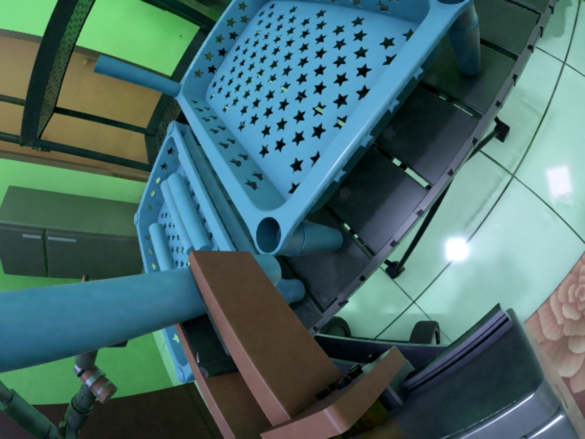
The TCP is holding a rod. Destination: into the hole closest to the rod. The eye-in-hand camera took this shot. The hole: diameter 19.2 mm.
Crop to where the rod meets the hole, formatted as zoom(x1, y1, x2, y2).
zoom(160, 190, 340, 370)
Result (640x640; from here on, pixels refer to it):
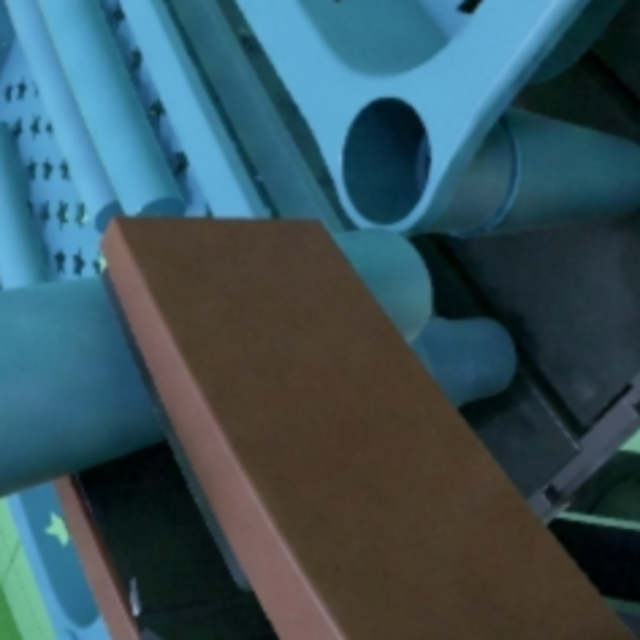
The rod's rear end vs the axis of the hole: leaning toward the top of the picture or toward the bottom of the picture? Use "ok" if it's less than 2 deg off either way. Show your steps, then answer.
Leading end at (386, 286)
50 mm back along its center line: (93, 368)
If it were straight, that would be at (61, 299)
The difference has a component of 62.6 px toward the bottom of the picture
At about 9.22 px/mm, that's 62.6 / 9.22 = 6.8 mm
Its rear end leans asin(6.8 / 50) = 8° that way, so its leading end points toward the top of the picture
Answer: Down
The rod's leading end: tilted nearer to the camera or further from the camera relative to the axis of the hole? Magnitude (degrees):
Further, 7 deg
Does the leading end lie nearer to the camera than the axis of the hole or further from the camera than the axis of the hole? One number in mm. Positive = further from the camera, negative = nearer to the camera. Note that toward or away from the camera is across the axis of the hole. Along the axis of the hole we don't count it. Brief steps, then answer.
Leading end at (386, 286), hole at (382, 160)
Gap along the axis ≈ 3.7 mm
Pushed straight in, it lands at (404, 285)
Its miss has a component of 22.4 px nearer to the camera
Scale that way ≈ 4.71 px/mm
Offset = 22.4 / 4.71 = 4.8 mm
Answer: -4.8
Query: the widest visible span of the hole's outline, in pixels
127 px
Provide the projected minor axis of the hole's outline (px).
88 px
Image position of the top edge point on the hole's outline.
(383, 96)
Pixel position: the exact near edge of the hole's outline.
(429, 158)
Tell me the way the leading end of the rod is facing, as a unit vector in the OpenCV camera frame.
[0.54, -0.03, 0.84]
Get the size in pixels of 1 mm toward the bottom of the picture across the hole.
6.6
